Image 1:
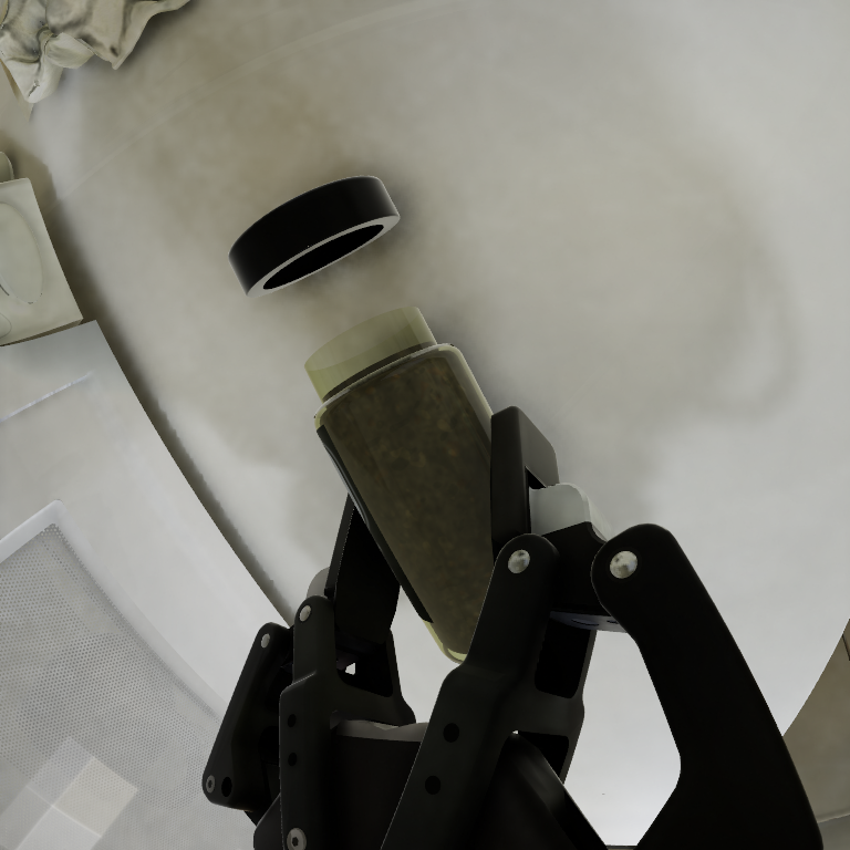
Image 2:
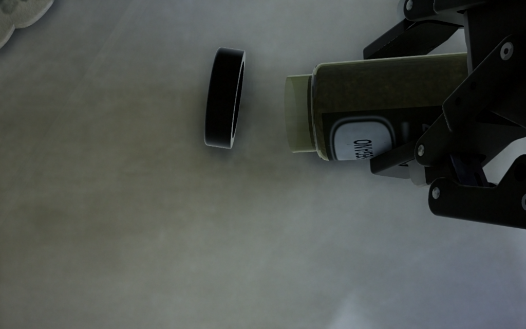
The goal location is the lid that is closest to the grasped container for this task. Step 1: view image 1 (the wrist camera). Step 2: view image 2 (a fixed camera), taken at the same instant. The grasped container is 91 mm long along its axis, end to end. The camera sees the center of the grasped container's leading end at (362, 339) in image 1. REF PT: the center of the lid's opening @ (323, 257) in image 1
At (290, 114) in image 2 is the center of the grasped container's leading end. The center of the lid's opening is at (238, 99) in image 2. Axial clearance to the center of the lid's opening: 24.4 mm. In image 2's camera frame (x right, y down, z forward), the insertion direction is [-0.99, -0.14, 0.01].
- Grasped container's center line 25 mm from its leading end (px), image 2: (346, 110)
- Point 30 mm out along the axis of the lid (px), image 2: (304, 109)
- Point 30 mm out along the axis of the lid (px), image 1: (375, 357)
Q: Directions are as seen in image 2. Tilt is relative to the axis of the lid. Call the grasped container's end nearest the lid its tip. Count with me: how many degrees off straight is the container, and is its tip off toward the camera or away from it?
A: 10 degrees, away from the camera.
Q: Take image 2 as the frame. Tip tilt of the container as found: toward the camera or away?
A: As found, the tip is tilted 10° away from the camera.
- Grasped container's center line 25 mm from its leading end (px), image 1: (404, 422)
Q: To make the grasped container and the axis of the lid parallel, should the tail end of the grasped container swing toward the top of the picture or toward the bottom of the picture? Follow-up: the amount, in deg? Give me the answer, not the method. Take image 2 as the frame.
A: 12° down
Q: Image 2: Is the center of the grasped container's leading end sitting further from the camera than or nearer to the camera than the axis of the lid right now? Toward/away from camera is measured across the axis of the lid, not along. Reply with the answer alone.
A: Further
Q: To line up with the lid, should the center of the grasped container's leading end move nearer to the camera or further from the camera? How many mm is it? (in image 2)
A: 1.3 mm nearer
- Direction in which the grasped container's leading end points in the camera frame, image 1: [-0.46, -0.89, -0.03]
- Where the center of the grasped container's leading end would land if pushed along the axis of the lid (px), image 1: (321, 260)
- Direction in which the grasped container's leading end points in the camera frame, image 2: [-0.98, 0.05, 0.20]
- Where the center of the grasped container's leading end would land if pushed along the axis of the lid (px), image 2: (237, 106)
